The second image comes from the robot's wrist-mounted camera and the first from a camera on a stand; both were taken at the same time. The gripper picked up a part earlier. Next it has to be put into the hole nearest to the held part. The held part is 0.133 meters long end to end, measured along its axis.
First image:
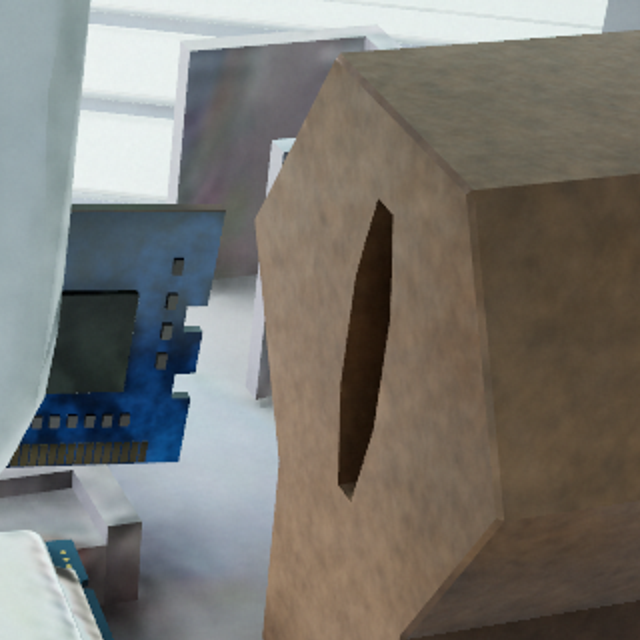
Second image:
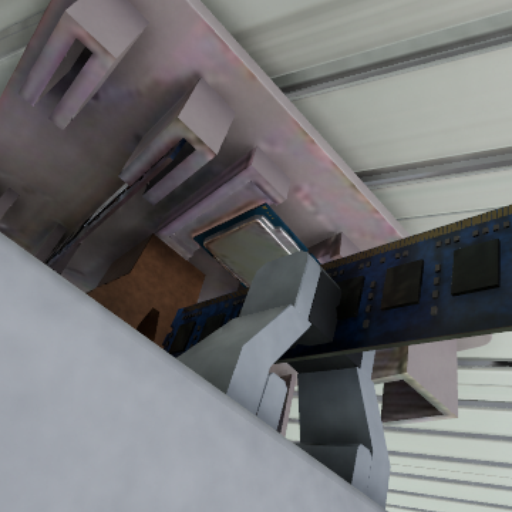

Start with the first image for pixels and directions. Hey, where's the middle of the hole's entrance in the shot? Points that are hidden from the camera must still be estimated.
(364, 355)
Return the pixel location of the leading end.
(199, 337)
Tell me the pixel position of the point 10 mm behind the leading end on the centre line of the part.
(107, 338)
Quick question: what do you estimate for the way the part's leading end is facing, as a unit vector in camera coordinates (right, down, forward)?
[0.94, -0.03, 0.34]
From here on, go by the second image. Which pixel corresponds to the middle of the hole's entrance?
(140, 345)
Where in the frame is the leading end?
(164, 343)
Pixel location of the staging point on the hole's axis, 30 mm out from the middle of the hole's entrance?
(185, 325)
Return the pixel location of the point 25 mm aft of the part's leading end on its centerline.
(209, 333)
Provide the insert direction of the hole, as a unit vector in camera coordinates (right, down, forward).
[-0.65, 0.30, 0.70]
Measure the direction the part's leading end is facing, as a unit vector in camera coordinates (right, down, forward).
[-0.66, 0.21, 0.72]
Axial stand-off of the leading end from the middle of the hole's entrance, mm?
19 mm
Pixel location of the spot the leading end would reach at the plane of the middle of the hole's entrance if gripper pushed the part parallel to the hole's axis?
(135, 355)
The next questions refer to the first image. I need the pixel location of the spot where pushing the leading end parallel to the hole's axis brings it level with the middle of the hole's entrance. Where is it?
(369, 317)
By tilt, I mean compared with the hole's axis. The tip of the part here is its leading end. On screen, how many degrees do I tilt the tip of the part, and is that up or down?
6°, up
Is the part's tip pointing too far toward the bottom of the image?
Yes
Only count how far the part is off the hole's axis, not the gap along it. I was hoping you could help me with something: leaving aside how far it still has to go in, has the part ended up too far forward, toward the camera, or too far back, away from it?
forward
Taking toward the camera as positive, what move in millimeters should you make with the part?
-3 mm
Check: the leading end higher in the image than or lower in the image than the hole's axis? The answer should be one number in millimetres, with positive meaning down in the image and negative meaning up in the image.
-4
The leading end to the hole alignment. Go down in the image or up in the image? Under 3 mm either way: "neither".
Down
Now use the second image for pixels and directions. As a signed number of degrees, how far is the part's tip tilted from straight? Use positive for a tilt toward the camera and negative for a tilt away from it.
-2°
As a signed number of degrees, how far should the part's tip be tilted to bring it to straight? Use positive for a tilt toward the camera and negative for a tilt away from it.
+2°
